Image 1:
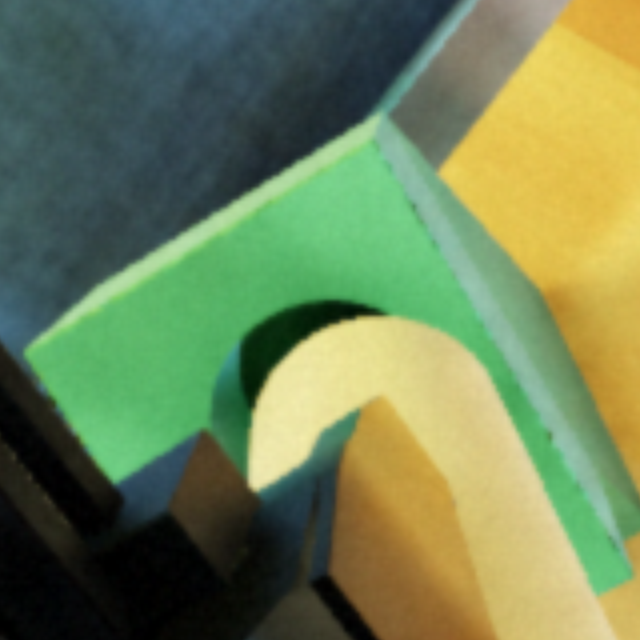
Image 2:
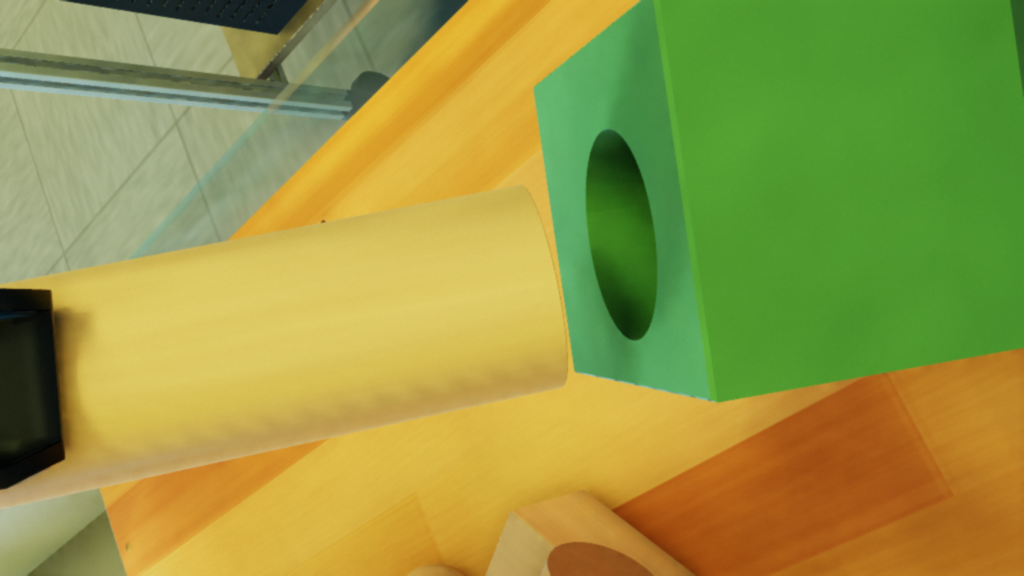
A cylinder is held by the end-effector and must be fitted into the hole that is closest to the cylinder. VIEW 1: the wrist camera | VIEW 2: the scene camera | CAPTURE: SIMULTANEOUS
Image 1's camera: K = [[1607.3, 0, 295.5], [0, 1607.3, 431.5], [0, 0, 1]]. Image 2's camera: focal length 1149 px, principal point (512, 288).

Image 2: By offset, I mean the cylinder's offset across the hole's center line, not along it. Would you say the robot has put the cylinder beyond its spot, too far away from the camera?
Yes

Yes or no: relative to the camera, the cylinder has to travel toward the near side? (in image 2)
Yes

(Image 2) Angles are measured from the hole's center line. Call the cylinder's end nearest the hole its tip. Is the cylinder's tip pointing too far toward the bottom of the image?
No

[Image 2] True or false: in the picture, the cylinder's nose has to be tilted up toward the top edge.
False

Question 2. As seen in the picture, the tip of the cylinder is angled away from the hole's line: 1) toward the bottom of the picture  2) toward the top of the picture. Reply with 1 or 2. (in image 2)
2

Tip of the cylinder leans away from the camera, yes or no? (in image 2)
No

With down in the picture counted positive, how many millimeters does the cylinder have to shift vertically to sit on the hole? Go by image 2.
-5.5 mm

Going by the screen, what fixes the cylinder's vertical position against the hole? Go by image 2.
Bring it higher
